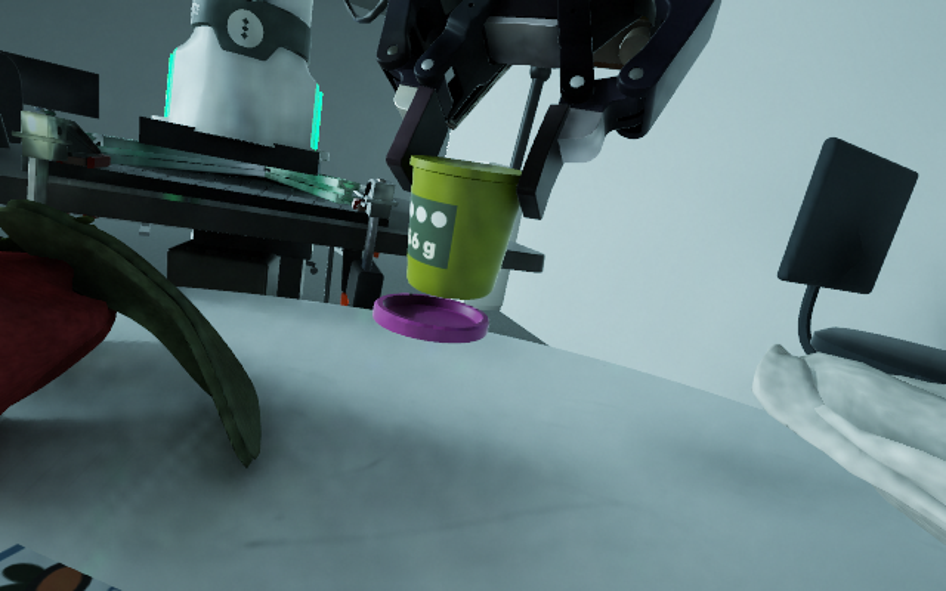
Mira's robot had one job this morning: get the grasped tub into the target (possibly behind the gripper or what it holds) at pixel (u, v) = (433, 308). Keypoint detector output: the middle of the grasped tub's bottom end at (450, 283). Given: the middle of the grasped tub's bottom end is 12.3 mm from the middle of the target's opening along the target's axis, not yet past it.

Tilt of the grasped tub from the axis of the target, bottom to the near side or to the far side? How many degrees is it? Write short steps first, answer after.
If it were straight, the grasped tub would be seen about 79° from end-on
It's seen about 71° from end-on
Its tail end leans 79 - 71 = 8° to the near side, so its bottom points to the far side
Answer: 8° to the far side
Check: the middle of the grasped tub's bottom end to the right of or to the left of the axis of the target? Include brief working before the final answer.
Bottom at (450, 283), target at (433, 308)
Gap along the axis ≈ 12.3 mm
Pushed straight in, it lands at (445, 311)
Its miss has a component of 12.1 px right
Scale that way ≈ 2.33 px/mm
Offset = 12.1 / 2.33 = 5.2 mm
Answer: Right
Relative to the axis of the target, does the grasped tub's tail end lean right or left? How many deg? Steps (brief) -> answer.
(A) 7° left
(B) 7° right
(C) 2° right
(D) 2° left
Bottom at (450, 283)
30 mm back along its center line: (460, 213)
If it were straight, that would be at (462, 213)
The difference has a component of 2.7 px left
At about 2.48 px/mm, that's 2.7 / 2.48 = 1.1 mm
Its tail end leans asin(1.1 / 30) = 2° that way, so its bottom points right
Answer: D
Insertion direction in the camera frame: [-0.18, 0.96, 0.21]
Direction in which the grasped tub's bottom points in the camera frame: [-0.15, 0.93, 0.34]
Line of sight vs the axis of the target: 75°
